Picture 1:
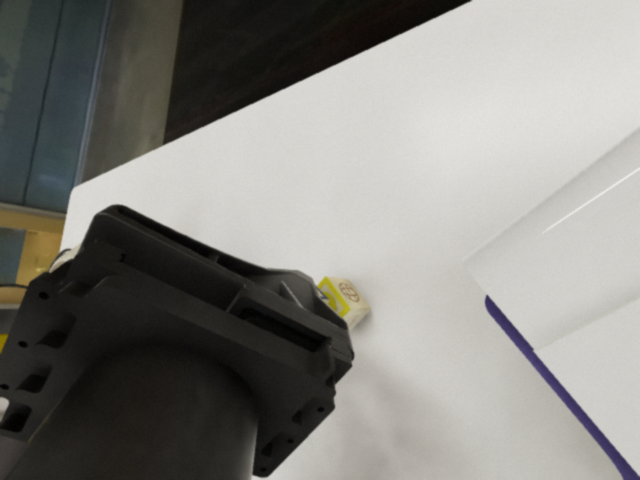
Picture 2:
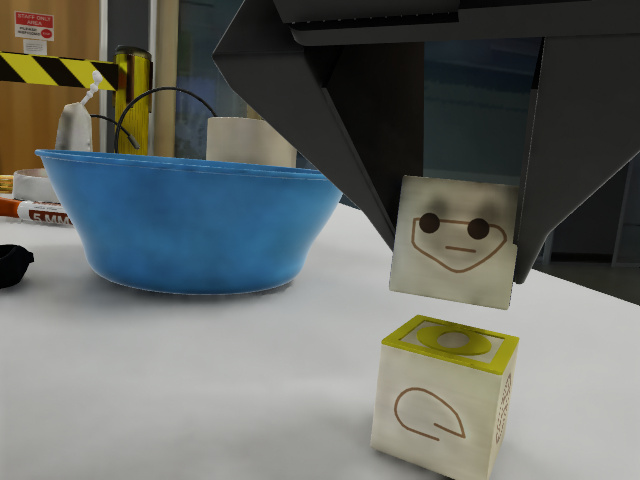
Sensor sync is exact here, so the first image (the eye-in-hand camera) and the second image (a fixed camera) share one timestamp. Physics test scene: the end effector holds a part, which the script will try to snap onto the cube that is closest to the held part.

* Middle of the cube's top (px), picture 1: (324,306)
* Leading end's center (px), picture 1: (306,303)
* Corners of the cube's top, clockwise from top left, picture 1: (325,275), (350,308), (322,338), (300,304)
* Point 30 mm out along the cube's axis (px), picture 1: (293,306)
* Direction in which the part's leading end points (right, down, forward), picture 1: [0.65, 0.19, 0.74]
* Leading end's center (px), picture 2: (450,291)
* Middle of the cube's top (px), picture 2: (453,338)
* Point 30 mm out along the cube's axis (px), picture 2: (468,225)
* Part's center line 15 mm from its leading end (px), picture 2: (458,236)
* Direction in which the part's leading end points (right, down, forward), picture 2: [-0.11, 0.99, 0.09]
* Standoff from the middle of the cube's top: 10.9 mm
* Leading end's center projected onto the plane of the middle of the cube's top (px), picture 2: (445,330)
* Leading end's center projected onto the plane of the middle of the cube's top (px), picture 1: (316,303)
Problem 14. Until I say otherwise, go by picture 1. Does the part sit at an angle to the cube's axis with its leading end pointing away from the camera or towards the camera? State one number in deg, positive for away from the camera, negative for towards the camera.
-3
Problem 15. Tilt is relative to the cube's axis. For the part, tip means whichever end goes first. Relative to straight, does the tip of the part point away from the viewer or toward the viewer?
toward
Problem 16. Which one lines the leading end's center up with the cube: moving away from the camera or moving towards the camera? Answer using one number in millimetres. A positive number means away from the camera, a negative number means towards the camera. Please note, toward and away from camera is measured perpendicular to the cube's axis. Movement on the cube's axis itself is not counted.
-6.4
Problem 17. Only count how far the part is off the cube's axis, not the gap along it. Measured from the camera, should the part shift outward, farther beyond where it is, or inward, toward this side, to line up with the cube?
Inward
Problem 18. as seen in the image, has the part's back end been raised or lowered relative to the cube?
it's been raised.
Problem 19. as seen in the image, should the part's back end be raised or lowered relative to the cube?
it should be lowered.
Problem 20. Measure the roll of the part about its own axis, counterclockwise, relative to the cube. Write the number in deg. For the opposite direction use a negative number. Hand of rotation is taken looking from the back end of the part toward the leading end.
+10
